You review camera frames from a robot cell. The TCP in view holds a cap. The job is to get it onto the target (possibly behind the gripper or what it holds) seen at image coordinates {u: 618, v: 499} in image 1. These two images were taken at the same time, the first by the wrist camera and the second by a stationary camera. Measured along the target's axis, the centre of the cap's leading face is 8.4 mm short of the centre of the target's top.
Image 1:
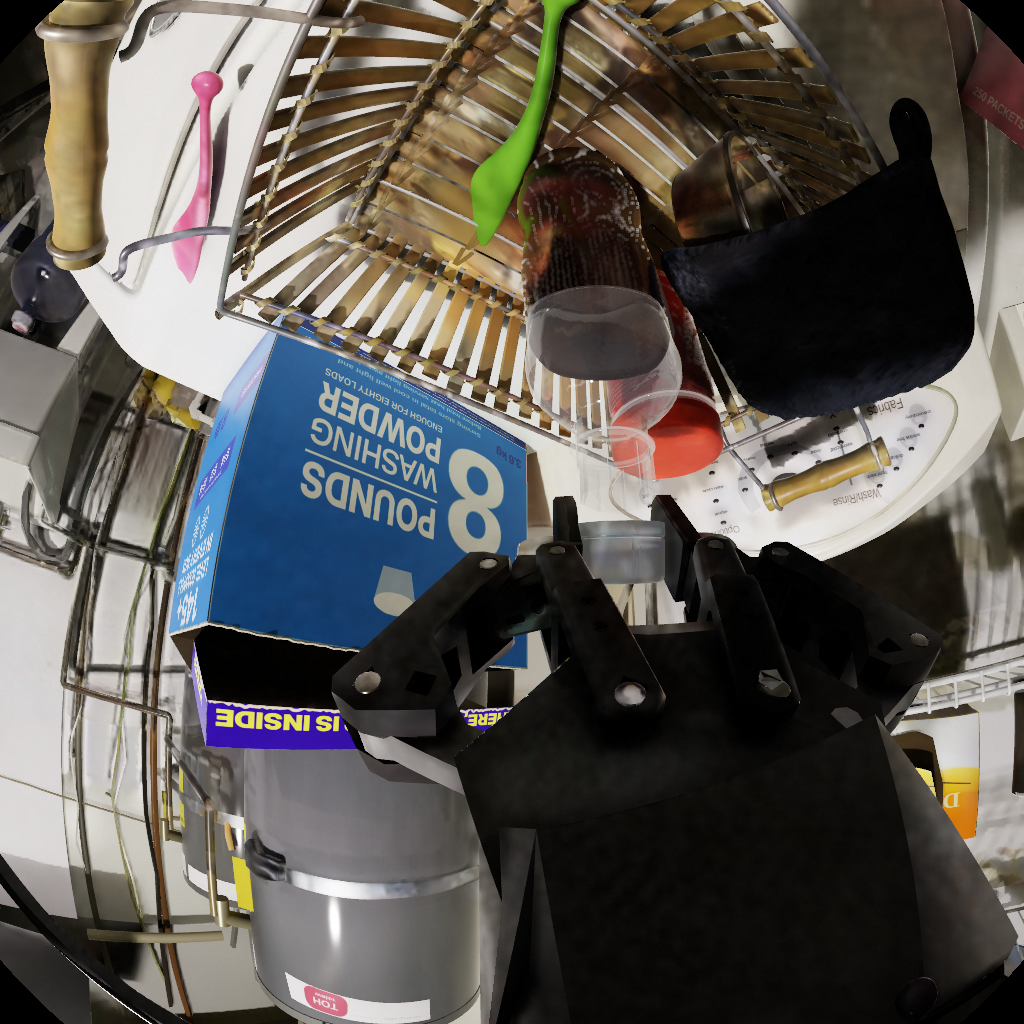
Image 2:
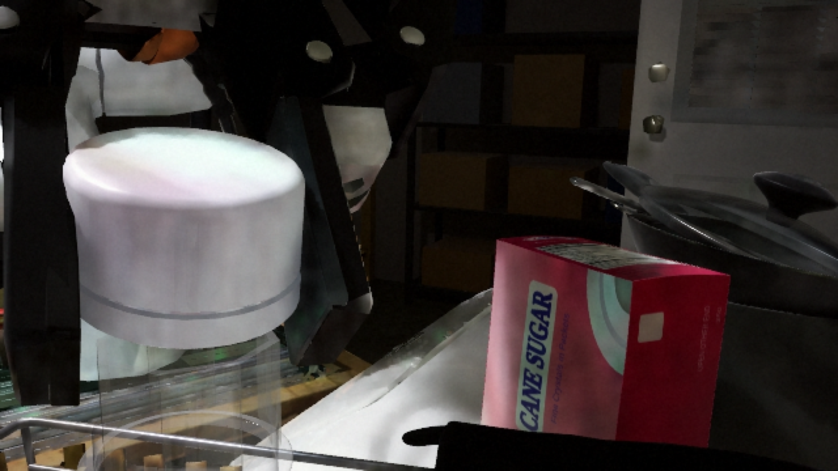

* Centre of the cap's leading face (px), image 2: x=188, y=287
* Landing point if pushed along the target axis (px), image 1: x=617, y=500
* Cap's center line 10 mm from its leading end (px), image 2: x=189, y=225
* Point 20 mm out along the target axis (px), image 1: x=621, y=556
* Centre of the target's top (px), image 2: x=188, y=339
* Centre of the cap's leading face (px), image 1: x=618, y=524
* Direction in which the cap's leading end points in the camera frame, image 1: [0.00, -0.99, 0.11]

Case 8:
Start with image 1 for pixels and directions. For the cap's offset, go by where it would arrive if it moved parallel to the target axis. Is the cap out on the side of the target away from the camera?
Yes

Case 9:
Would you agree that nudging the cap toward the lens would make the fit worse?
No

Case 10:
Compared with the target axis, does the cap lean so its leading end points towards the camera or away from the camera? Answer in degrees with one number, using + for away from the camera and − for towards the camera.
-16

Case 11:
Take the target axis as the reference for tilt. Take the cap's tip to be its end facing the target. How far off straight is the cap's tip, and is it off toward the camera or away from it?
16°, toward the camera
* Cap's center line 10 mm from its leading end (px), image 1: x=619, y=553
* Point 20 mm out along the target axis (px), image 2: x=182, y=206
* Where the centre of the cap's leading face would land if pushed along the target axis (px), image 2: x=190, y=343

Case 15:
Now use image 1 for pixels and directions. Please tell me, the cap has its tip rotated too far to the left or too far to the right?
Too far to the right.

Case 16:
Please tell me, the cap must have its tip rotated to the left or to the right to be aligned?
To the left.

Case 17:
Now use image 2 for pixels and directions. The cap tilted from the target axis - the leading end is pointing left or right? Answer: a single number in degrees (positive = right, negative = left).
-3

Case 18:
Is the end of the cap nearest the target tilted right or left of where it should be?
left
